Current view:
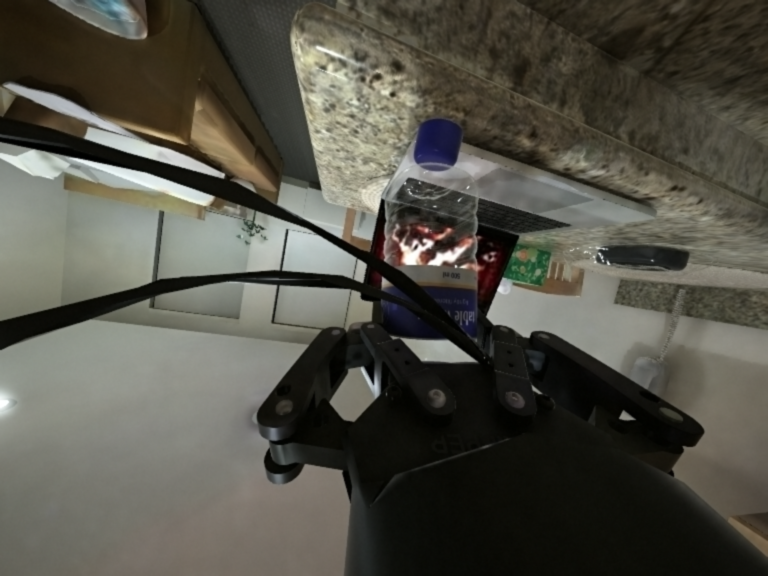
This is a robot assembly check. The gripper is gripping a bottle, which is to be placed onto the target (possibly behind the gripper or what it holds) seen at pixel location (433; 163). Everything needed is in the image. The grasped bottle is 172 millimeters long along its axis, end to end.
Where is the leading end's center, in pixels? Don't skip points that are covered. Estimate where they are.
(429, 184)
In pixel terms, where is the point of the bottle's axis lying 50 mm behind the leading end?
(427, 251)
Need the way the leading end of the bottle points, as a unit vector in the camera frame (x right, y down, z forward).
[0.04, -1.00, 0.08]
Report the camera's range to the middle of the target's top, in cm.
18.2 cm
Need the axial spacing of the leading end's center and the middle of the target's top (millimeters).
11.8 mm
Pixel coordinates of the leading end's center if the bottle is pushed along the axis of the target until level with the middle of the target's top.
(433, 167)
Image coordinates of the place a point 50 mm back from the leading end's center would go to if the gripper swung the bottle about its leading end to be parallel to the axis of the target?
(414, 251)
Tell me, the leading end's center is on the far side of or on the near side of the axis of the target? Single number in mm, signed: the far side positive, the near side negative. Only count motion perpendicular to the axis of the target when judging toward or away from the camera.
5.4
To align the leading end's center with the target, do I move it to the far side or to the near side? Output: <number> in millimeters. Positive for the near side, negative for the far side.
5.4
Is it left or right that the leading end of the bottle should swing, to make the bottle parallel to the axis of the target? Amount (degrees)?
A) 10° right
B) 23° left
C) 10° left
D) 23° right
A
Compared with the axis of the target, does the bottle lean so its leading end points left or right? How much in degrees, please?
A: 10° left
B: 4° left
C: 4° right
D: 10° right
A
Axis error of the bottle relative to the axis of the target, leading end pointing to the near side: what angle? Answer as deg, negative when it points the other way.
-9
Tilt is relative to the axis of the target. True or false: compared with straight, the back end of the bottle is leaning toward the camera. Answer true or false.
true
